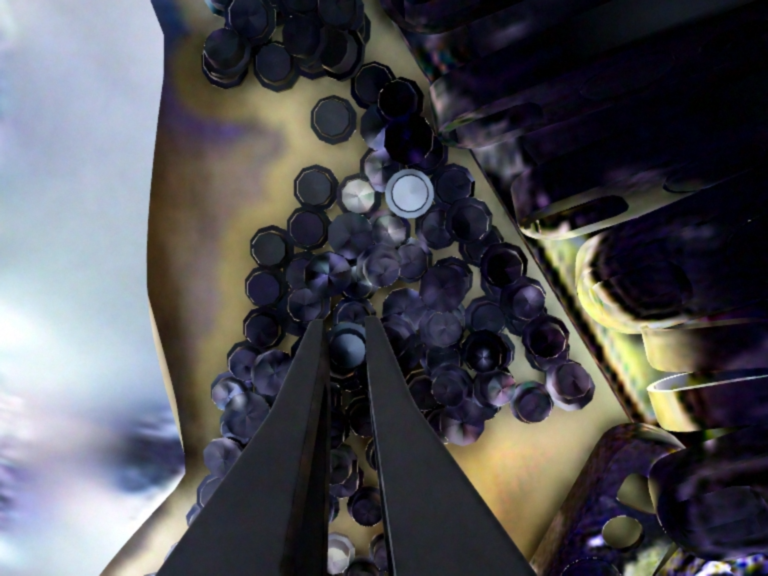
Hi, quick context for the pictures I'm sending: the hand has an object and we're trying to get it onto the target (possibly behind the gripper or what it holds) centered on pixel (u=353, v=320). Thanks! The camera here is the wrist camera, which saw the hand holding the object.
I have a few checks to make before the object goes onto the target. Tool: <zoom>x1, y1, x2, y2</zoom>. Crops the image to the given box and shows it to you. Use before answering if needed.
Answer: <zoom>290, 260, 420, 390</zoom>
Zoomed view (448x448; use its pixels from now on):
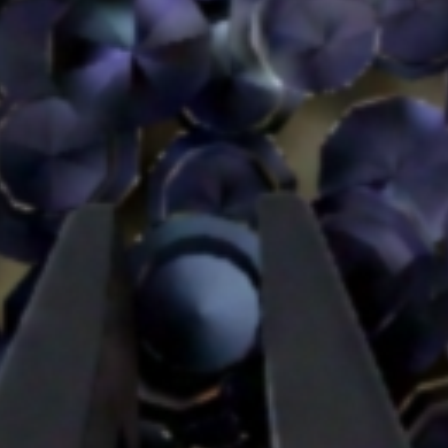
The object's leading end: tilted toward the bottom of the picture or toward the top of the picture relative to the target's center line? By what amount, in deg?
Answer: up, 4°
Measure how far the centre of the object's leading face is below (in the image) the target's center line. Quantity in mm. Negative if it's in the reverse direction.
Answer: 4.7
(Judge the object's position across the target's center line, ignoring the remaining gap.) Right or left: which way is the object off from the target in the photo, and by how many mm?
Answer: Left, 0.9 mm
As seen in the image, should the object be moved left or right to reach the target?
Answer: Right
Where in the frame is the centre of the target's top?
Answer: [218, 209]
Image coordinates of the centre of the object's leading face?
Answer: [200, 290]
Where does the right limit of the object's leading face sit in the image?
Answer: [285, 289]
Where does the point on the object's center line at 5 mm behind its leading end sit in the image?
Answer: [199, 312]
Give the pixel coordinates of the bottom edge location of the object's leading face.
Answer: [201, 370]
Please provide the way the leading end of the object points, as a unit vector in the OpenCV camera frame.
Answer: [-0.05, -0.22, 0.97]
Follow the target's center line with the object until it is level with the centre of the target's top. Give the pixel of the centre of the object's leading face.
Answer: [208, 265]
